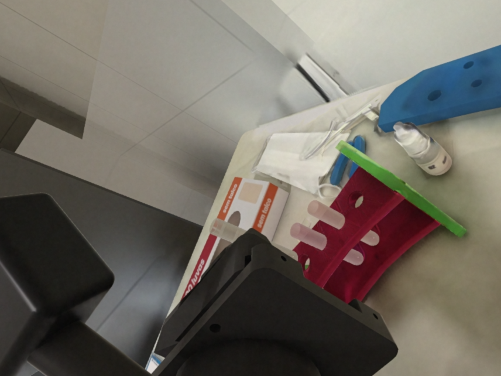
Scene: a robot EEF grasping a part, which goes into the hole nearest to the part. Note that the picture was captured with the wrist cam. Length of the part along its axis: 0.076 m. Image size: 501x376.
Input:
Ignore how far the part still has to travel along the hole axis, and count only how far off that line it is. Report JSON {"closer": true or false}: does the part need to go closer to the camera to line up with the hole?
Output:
{"closer": true}
